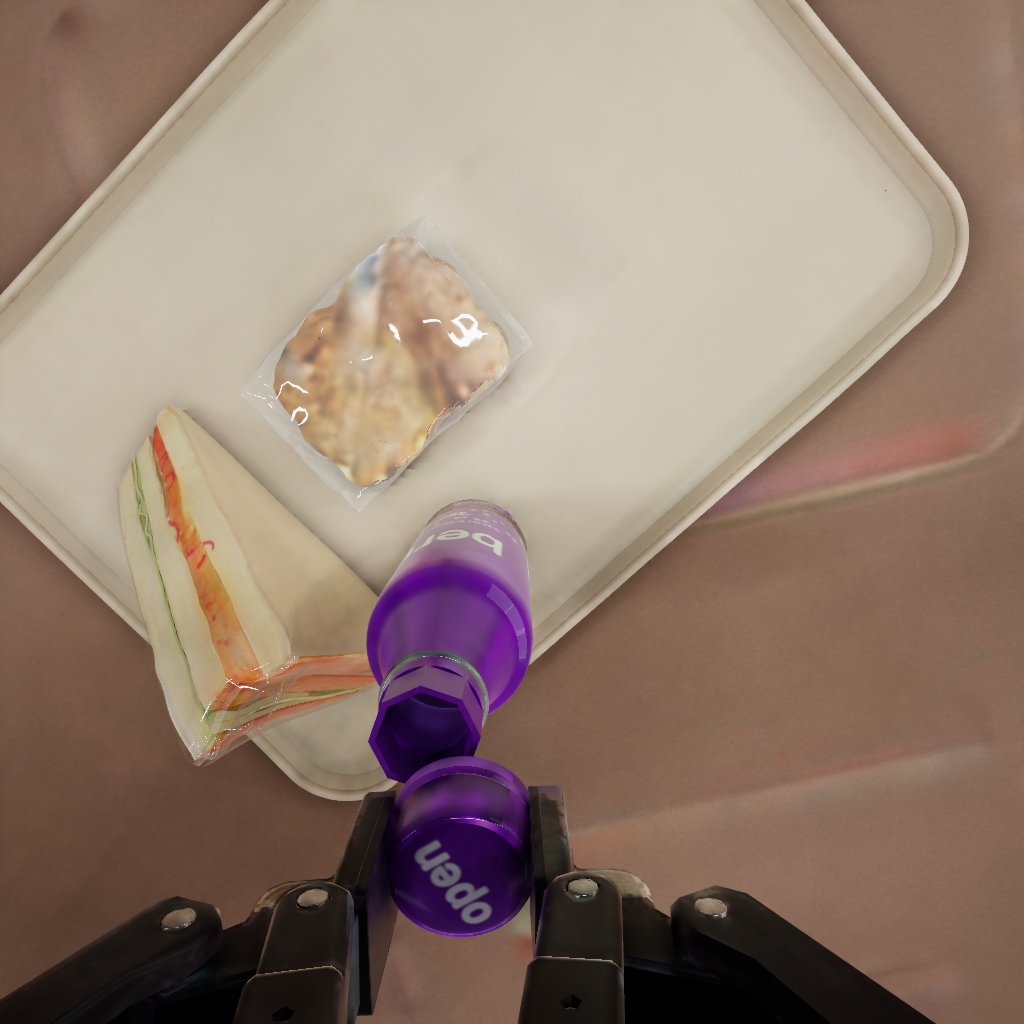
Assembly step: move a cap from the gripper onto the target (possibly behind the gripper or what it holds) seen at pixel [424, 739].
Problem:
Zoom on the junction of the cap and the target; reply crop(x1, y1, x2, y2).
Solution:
crop(300, 540, 670, 910)
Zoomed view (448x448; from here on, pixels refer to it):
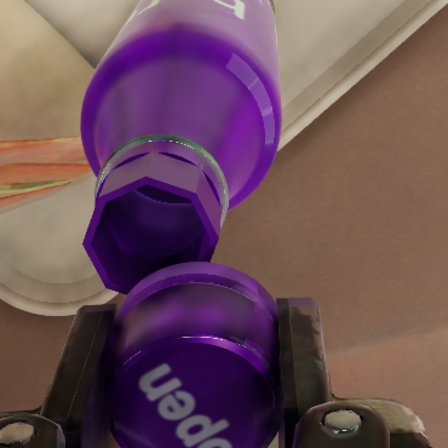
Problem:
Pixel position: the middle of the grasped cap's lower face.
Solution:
[199, 337]
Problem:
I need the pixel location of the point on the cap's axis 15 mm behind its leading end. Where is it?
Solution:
[194, 400]
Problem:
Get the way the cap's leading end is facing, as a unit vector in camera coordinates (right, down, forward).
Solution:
[-0.01, -0.26, 0.96]
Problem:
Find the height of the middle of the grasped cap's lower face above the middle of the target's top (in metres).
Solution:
0.0082 m
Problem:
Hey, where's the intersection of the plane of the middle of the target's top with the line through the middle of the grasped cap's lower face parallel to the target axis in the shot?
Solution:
[202, 311]
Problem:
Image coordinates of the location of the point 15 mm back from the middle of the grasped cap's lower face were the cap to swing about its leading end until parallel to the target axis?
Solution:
[192, 391]
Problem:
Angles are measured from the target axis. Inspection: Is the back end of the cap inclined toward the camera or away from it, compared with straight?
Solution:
The back end is inclined 5° away from the camera.
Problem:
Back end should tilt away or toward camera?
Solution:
toward
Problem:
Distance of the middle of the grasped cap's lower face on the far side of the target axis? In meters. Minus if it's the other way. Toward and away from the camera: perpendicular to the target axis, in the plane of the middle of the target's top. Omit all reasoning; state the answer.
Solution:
0.0115
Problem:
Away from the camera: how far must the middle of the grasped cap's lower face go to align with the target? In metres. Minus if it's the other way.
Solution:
-0.0115
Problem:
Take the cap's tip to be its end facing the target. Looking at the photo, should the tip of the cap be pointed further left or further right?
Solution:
It should be pointed further right.
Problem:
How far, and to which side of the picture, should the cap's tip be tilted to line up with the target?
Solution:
2° to the right
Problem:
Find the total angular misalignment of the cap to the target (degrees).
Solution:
6°
